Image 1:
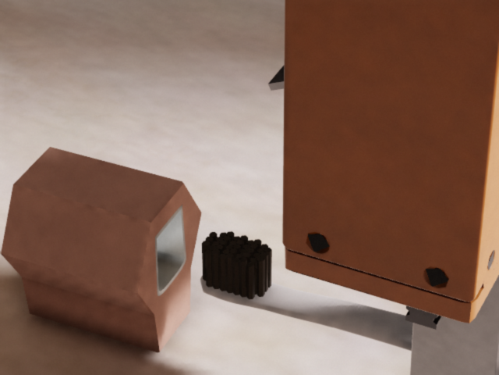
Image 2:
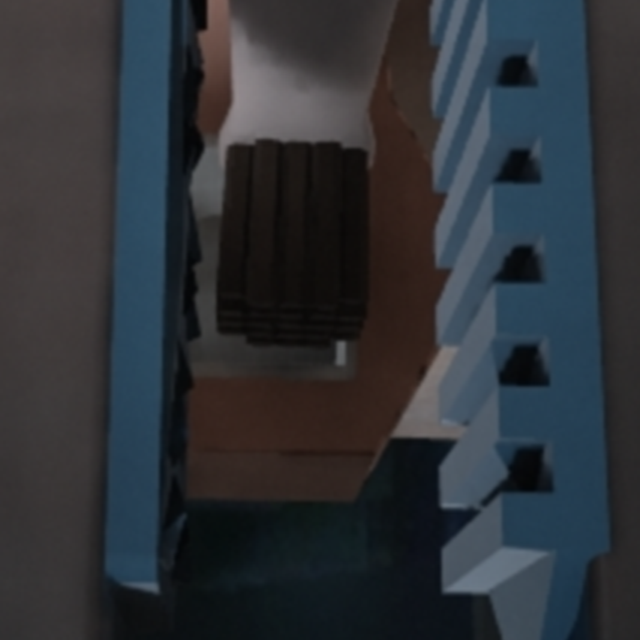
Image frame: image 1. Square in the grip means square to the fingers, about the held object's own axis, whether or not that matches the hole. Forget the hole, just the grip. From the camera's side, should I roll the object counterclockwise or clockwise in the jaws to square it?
counterclockwise

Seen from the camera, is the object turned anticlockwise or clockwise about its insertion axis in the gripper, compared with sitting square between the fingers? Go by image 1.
Clockwise

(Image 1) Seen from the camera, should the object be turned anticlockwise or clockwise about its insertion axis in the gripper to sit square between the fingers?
Anticlockwise

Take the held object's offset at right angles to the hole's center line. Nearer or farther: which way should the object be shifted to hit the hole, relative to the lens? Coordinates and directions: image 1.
Farther

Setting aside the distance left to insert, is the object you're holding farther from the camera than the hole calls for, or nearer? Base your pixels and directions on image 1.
Nearer
